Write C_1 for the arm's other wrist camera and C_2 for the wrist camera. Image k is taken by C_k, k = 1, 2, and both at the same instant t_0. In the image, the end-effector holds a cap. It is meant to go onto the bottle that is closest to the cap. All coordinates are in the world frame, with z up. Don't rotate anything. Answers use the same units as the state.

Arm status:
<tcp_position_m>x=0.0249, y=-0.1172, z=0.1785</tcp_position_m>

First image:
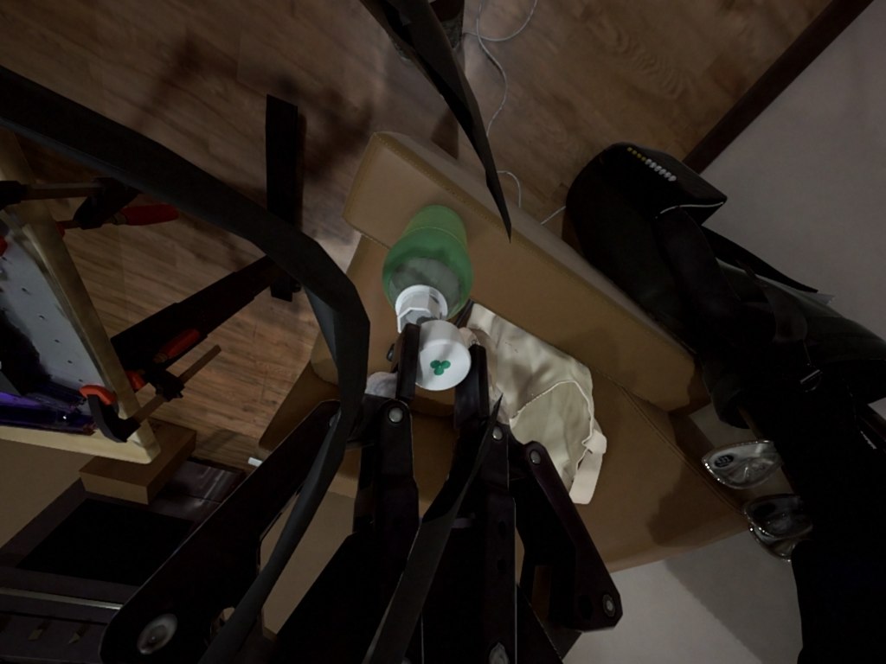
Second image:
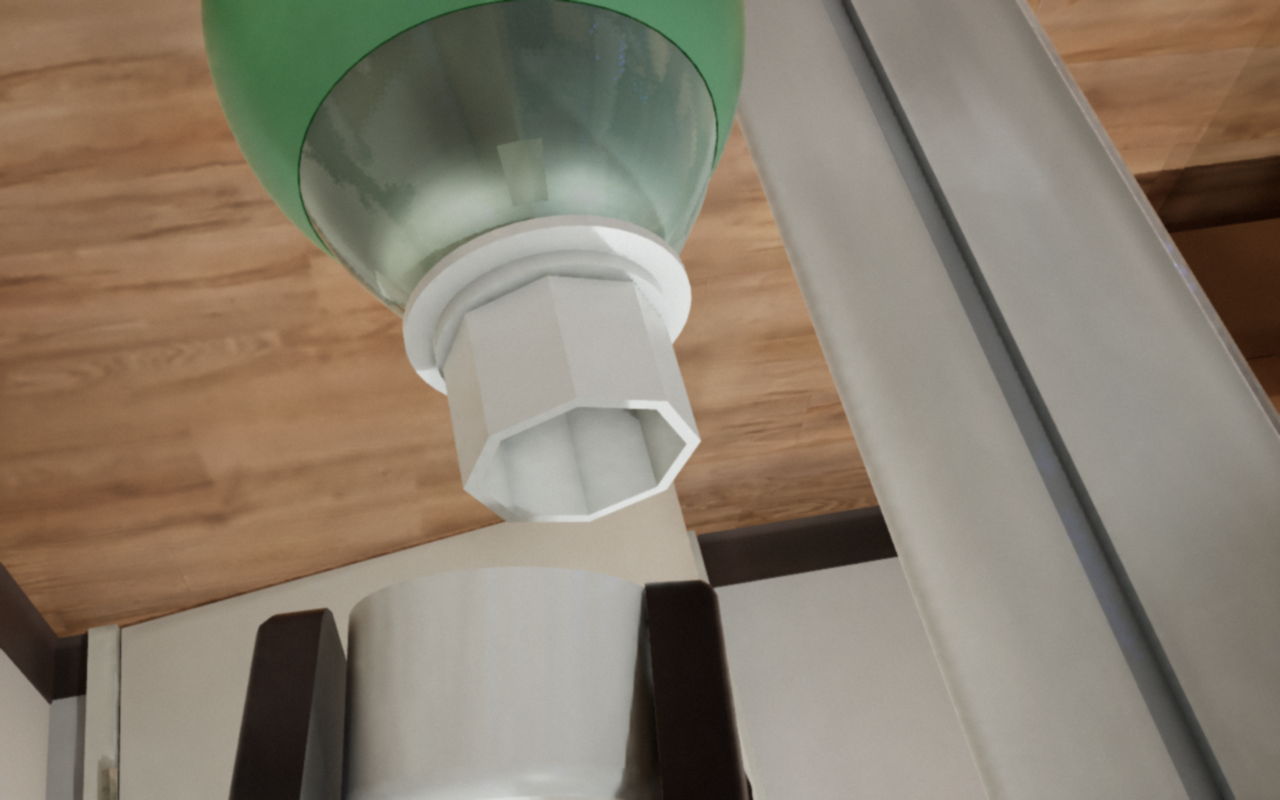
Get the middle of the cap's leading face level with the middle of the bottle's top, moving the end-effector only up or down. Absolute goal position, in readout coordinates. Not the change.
x=0.0249, y=-0.1172, z=0.1645
